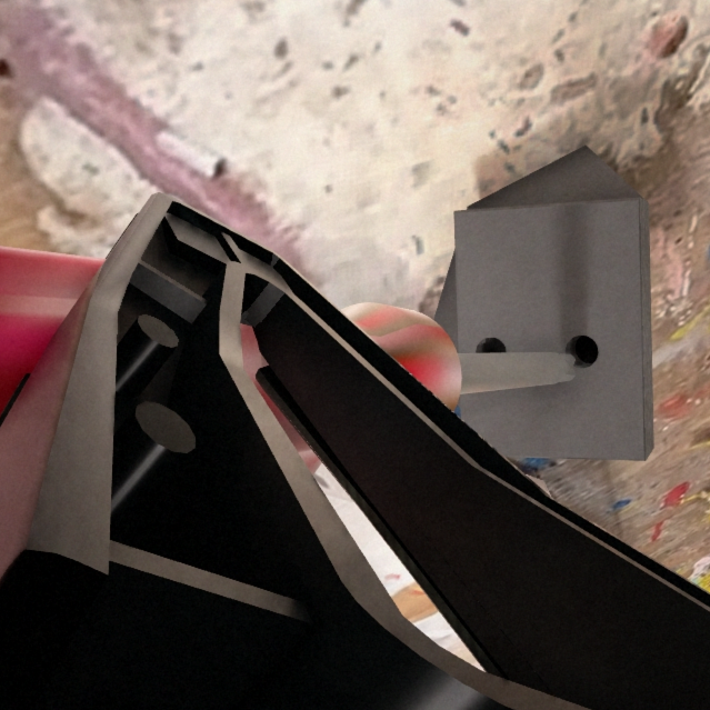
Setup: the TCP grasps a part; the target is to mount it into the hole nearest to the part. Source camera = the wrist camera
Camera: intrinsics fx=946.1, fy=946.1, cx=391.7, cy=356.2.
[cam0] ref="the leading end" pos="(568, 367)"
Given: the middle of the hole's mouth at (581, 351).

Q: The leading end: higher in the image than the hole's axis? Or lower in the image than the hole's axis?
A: lower

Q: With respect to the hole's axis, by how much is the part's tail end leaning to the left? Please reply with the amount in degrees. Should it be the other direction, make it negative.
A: 6

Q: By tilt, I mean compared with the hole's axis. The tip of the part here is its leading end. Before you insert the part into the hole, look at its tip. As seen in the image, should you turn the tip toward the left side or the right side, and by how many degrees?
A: The left side, 6 degrees

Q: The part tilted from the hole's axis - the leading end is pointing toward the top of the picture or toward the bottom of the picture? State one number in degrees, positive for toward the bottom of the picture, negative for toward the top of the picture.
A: 4
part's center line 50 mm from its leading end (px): (470, 372)
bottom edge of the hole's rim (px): (581, 368)
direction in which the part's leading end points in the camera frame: [0.46, -0.01, 0.89]

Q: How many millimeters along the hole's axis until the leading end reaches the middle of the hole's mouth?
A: Can't tell exactly when looking along the axis: probably 0 to 14 mm. A look from the side would settle it.
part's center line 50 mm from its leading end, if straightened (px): (503, 396)
